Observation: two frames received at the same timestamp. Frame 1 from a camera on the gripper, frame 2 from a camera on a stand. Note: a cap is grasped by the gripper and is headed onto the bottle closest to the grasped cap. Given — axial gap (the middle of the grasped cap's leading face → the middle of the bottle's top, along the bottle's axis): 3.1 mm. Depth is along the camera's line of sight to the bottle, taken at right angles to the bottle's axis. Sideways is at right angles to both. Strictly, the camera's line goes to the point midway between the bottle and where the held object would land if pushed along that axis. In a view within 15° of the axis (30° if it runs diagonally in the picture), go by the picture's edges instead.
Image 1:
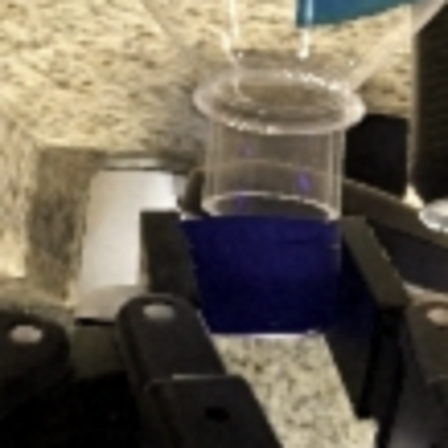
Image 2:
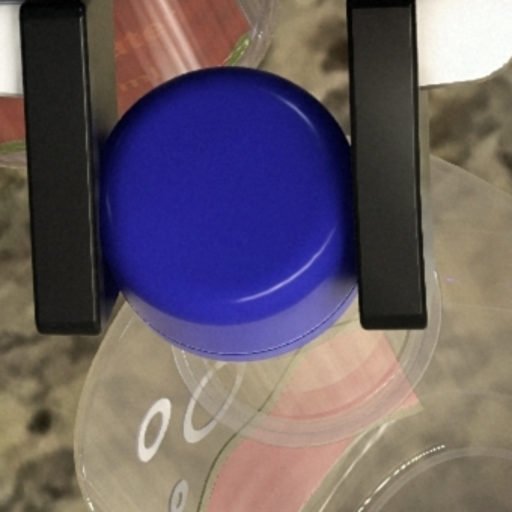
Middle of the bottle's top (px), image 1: (270, 211)
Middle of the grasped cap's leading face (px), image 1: (257, 224)
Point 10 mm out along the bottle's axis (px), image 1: (265, 264)
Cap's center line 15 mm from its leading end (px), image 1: (255, 307)
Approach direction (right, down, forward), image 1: [0.11, -0.99, 0.12]
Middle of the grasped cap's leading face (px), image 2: (241, 231)
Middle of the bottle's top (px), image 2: (269, 253)
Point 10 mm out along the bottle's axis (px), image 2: (251, 222)
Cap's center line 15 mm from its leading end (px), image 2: (226, 198)
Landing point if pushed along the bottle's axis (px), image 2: (247, 241)
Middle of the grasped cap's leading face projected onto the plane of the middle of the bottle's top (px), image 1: (258, 207)
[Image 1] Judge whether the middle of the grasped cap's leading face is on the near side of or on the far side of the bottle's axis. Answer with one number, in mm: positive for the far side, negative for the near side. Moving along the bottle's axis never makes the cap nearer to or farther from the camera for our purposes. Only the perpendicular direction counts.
-2.0
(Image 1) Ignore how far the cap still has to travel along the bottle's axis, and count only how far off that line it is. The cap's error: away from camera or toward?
Toward the camera.
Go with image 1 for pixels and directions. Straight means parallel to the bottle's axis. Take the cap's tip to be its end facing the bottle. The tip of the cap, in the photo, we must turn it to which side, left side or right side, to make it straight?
right
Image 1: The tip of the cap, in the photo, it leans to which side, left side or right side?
left
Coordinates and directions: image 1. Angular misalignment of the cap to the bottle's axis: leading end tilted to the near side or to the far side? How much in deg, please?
Near side, 7°
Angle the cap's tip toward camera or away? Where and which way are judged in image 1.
away
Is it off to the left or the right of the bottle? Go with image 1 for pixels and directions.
left
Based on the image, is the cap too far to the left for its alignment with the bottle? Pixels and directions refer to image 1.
Yes
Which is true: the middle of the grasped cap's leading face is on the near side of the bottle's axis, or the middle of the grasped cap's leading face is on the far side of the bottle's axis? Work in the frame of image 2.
Far side
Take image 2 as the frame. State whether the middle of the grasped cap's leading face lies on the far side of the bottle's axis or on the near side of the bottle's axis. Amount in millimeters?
Far side, 2.6 mm
